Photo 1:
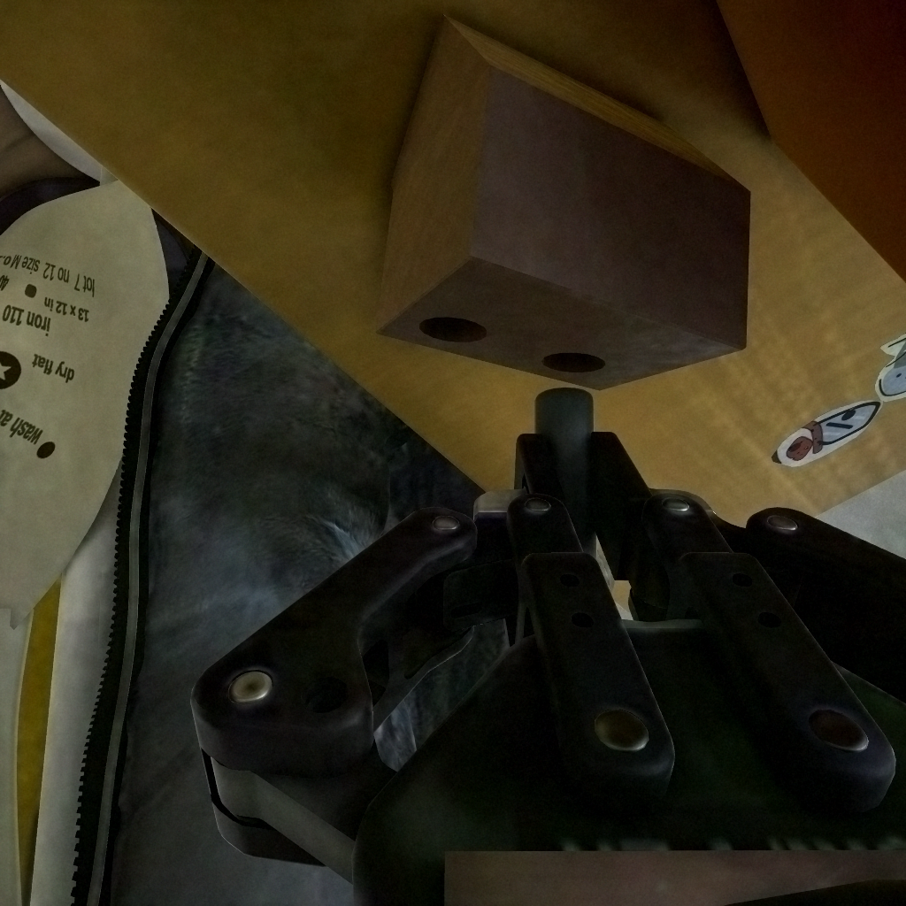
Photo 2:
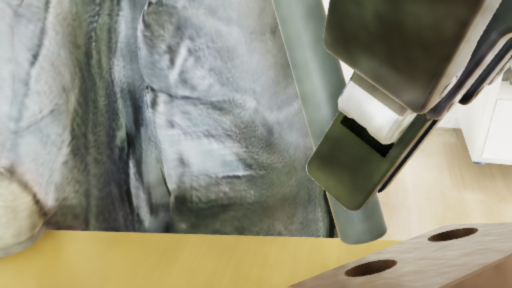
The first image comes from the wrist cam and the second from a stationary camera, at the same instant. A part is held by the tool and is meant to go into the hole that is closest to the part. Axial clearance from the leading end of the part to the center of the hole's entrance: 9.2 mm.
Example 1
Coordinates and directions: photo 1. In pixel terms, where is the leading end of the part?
[563, 394]

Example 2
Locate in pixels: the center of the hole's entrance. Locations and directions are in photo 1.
[573, 363]

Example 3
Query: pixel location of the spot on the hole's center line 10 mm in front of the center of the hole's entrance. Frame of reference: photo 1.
[570, 398]

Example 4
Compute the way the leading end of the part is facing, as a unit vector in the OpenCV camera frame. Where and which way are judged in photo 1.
[0.03, -0.98, 0.22]

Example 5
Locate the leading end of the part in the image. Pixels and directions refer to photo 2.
[364, 238]

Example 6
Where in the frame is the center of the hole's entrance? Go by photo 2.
[370, 267]

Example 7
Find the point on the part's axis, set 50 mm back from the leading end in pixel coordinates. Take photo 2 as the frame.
[323, 92]

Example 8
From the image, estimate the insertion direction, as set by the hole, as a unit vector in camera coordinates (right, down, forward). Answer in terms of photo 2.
[0.27, 0.96, -0.11]

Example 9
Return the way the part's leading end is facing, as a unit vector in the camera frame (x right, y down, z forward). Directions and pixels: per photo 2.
[0.27, 0.96, -0.02]

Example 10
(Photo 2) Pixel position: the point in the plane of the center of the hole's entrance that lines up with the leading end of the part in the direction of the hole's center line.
[373, 266]

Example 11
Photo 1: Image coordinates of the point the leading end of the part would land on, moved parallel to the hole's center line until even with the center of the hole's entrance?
[566, 362]

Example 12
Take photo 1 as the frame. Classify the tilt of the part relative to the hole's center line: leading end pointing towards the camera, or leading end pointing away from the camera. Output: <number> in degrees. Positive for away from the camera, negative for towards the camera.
3

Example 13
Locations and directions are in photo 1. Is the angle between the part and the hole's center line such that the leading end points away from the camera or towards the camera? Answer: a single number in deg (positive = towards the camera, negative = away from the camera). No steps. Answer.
-3

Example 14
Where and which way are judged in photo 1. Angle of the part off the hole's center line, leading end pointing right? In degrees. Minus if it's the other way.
-5
